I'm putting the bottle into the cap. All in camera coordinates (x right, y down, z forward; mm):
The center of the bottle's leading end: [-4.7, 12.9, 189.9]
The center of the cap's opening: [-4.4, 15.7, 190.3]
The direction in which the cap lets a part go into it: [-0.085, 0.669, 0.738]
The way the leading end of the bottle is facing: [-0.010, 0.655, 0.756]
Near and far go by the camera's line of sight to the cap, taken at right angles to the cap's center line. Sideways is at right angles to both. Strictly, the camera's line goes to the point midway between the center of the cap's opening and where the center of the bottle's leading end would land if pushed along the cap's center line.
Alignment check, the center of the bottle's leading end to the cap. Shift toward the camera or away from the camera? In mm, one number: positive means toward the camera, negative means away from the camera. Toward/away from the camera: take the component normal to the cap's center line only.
1.8
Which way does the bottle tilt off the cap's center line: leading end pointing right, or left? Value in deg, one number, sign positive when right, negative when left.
4
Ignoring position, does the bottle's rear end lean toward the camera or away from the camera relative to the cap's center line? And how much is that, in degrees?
2 degrees toward
